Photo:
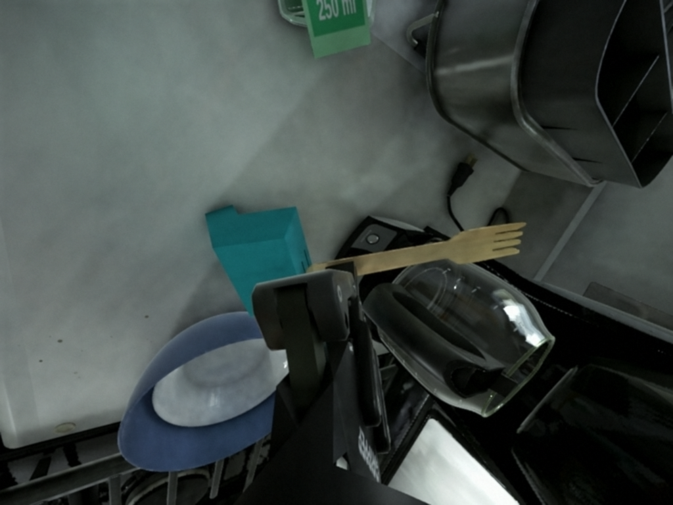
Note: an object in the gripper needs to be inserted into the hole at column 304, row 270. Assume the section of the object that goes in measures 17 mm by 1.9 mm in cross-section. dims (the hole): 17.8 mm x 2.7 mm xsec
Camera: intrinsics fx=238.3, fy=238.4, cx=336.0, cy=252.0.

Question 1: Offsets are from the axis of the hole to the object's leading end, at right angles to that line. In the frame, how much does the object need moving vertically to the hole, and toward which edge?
4.1 mm, toward the top edge

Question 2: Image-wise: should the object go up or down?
Up

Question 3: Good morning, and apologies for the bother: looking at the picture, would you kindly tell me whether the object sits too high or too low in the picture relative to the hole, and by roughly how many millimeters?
Too low, by 4.1 mm

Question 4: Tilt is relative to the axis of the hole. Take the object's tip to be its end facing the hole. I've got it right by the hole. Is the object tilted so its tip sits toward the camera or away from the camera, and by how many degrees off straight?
Tip toward the camera, 3°

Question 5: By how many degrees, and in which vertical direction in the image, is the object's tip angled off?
3° down

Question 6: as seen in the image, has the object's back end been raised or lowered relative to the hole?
it's been raised.
